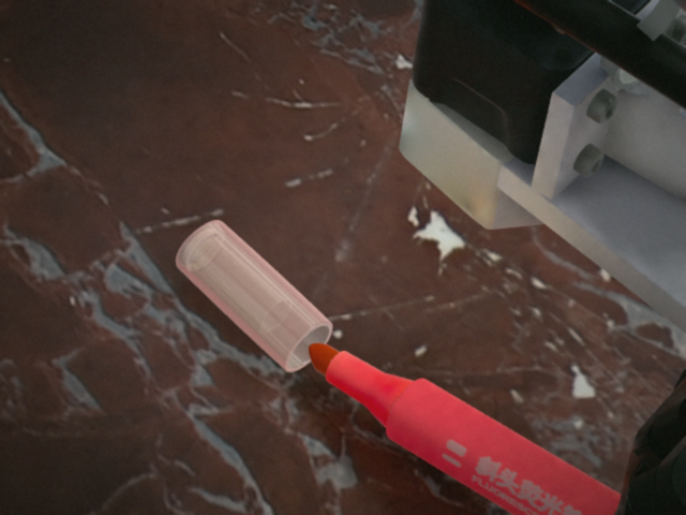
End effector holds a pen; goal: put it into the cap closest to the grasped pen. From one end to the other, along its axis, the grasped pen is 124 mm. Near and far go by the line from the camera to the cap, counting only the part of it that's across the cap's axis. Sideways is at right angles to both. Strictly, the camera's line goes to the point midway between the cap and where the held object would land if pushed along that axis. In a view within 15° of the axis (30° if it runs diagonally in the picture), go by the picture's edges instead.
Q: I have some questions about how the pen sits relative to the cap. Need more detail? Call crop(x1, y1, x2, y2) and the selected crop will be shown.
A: crop(230, 300, 390, 460)
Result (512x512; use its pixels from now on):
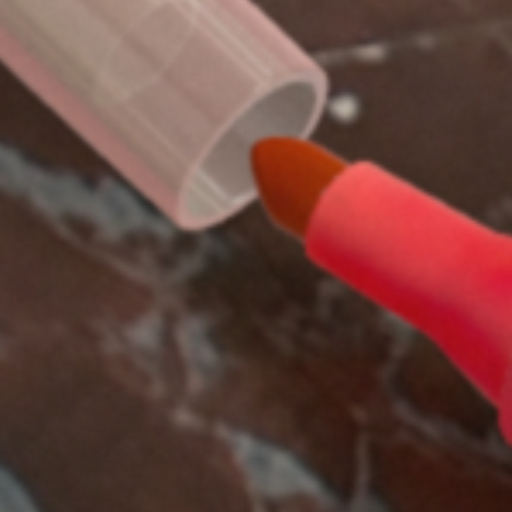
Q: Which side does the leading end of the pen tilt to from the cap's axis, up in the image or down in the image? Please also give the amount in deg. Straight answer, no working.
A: 11 deg down
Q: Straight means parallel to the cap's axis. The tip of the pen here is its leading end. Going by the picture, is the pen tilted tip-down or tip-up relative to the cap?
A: tip-down
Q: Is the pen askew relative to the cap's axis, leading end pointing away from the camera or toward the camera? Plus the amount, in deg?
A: 5 deg away
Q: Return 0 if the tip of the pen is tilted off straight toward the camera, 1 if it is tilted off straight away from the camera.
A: 1
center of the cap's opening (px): (251,149)
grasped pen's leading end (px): (258,161)
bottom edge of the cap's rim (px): (194,211)
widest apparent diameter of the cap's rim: 167 px
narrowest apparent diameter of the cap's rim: 61 px
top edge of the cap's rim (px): (309,87)
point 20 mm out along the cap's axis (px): (457,340)
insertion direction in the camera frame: [-0.69, -0.62, 0.38]
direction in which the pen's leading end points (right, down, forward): [-0.78, -0.45, 0.44]
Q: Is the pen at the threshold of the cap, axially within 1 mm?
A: yes
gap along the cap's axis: 1 mm
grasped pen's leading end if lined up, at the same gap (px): (261,158)
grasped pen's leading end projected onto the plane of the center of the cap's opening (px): (249,153)
